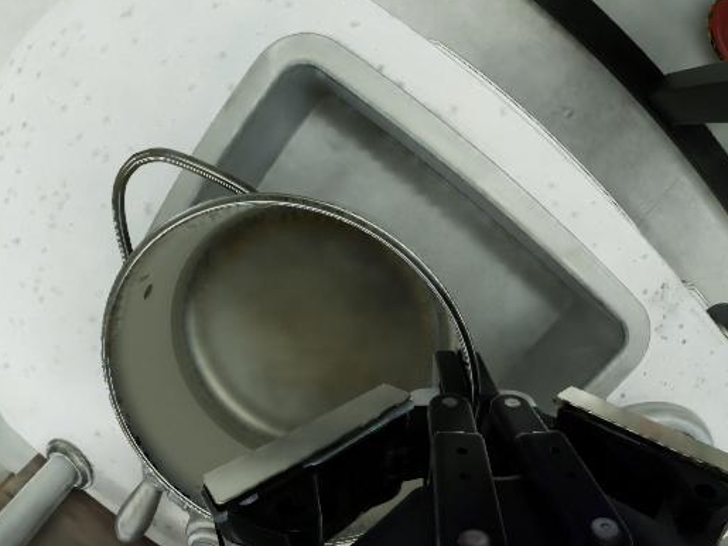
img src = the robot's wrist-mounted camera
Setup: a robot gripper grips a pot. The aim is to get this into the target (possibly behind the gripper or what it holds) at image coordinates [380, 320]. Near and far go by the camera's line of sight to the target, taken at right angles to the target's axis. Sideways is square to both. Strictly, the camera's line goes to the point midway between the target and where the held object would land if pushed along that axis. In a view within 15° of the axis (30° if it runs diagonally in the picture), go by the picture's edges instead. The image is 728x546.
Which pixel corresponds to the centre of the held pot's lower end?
[310, 334]
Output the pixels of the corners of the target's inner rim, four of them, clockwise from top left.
[294, 50], [635, 337], [445, 516], [136, 301]
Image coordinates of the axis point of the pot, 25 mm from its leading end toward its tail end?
[298, 356]
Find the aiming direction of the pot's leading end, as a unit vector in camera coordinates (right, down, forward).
[0.04, -0.31, 0.95]
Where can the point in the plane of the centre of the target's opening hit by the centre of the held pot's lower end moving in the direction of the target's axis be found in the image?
[324, 308]
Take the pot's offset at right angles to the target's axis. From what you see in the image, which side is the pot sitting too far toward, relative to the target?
The left
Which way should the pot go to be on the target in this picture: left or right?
right
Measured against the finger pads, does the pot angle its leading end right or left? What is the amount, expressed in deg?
4° right
